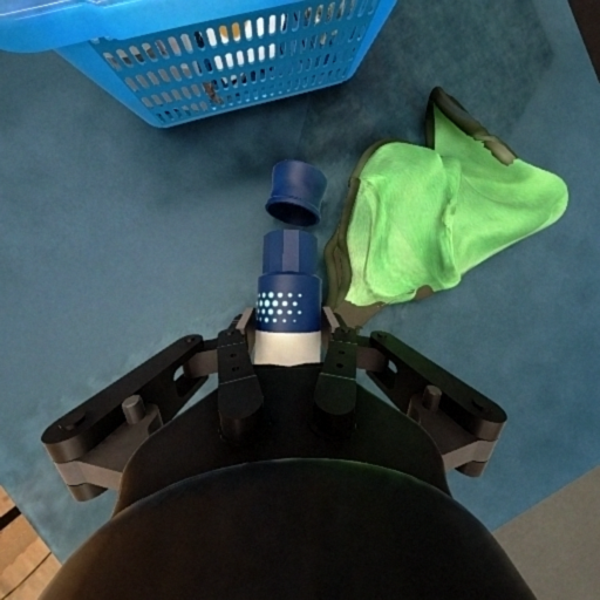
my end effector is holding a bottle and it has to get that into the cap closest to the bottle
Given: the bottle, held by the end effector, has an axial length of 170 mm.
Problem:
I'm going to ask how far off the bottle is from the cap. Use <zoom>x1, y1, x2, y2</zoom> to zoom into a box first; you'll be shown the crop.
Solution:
<zoom>90, 110, 380, 400</zoom>
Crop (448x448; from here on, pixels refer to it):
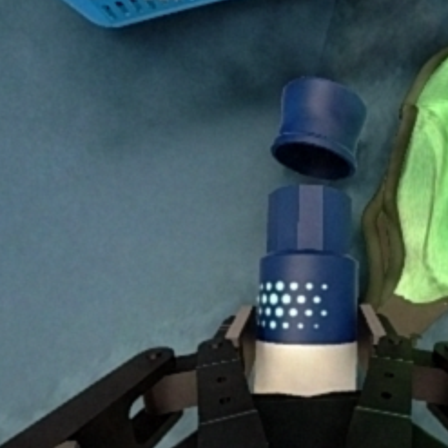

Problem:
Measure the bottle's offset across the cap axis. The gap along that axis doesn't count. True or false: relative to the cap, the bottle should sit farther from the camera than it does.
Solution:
True

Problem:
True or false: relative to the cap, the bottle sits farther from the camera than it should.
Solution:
False

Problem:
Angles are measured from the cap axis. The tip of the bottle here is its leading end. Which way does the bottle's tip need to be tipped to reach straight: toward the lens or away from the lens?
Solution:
Toward the lens, by 5°.

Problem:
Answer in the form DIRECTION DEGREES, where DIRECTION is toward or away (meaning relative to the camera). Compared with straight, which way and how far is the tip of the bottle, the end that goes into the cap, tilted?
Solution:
away 5

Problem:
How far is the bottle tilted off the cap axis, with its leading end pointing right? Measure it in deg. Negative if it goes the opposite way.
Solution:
-11

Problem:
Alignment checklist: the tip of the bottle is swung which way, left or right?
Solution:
left
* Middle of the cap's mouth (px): [313, 163]
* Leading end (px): [309, 200]
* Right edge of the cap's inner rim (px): [350, 173]
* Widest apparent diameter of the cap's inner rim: 79 px
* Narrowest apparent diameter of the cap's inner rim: 29 px
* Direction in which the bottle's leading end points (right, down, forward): [0.02, -1.00, 0.04]
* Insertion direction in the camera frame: [0.22, -0.98, -0.02]
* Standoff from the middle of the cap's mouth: 25 mm
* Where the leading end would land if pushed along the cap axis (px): [320, 151]
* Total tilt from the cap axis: 12°
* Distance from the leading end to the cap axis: 18 mm
